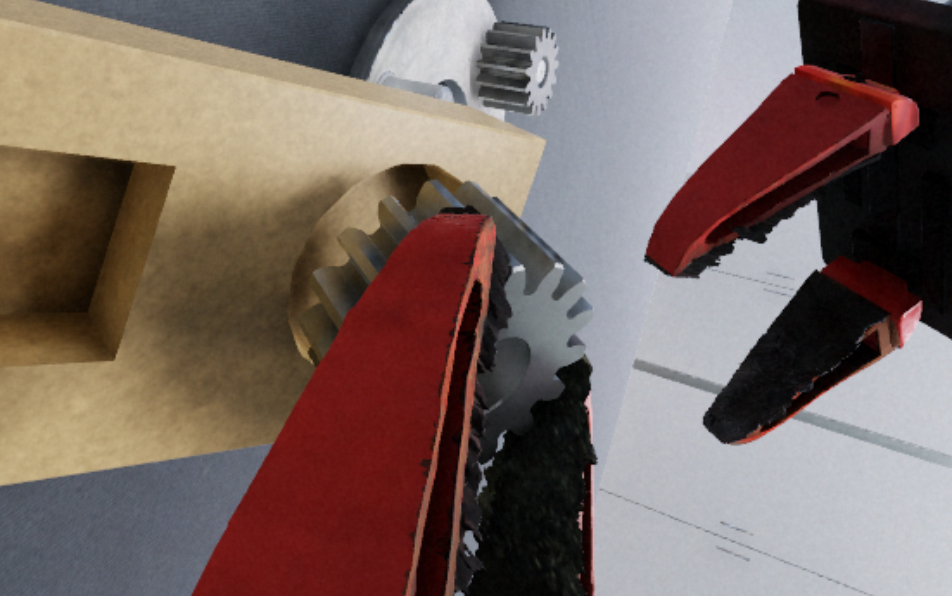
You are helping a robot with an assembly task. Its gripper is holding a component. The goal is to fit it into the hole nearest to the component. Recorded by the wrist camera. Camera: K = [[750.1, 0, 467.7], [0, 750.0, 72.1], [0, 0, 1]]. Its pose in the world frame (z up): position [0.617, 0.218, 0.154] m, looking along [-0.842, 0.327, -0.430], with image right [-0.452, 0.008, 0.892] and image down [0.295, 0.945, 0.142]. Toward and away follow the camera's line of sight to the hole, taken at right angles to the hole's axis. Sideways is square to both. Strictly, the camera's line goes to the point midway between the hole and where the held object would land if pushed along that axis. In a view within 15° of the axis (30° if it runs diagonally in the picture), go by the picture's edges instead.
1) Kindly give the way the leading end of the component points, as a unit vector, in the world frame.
[-0.49, -0.16, -0.86]
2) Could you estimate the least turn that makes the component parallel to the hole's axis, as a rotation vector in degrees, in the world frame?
[8, -6, -4]
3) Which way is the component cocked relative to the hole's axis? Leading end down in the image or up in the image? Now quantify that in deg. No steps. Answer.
Up, 11°
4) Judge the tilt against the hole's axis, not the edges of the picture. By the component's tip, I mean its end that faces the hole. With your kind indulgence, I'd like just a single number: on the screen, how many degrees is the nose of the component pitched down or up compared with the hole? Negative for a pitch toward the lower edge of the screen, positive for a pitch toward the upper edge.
+11°
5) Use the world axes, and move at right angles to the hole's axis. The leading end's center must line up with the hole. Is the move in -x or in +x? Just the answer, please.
-x
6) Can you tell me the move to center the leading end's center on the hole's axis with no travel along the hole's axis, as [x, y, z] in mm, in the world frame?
[-1.8, 3.7, 0.8]
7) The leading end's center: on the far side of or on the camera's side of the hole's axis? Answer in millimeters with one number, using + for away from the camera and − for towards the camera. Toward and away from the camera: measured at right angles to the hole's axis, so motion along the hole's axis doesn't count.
-4.1
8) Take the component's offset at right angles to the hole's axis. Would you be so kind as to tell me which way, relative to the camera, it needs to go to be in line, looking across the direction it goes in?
Away from the camera
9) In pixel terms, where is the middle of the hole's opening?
(392, 270)
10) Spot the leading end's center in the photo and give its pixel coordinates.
(411, 279)
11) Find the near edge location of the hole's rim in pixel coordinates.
(321, 216)
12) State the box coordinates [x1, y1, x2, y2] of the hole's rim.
[288, 164, 477, 376]
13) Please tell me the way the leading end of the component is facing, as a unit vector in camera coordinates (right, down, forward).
[-0.54, -0.42, 0.73]
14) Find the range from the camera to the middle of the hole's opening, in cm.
14.9 cm
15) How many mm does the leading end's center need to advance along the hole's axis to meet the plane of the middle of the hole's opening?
9.3 mm
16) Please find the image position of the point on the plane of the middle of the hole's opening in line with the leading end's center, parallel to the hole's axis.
(382, 257)
